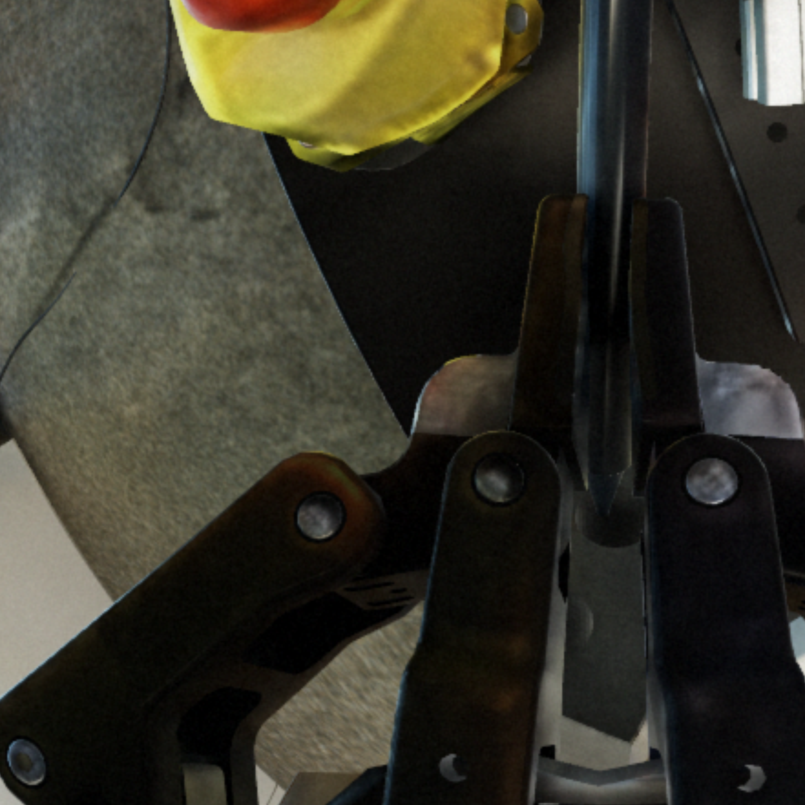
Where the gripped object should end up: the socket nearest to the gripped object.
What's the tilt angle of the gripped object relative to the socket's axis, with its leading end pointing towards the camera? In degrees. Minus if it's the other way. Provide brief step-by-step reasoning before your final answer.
Leading end at (602, 513)
50 mm back along its center line: (608, 282)
If it were straight, that would be at (604, 312)
The difference has a component of 33.4 px farther from the camera
At about 4.01 px/mm, that's 33.4 / 4.01 = 8.3 mm
Its rear end leans asin(8.3 / 50) = 10° that way, so its leading end points closer to the camera
=> 10

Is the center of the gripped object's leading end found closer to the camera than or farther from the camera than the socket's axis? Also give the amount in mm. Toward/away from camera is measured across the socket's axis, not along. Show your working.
Leading end at (602, 513), socket at (615, 515)
Gap along the axis ≈ 3.1 mm
Pushed straight in, it lands at (602, 522)
Its miss has a component of 7.4 px closer to the camera
Scale that way ≈ 4.07 px/mm
Offset = 7.4 / 4.07 = 1.8 mm
=> 1.8 mm closer

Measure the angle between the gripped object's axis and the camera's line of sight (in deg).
45

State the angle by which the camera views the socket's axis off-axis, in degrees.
35
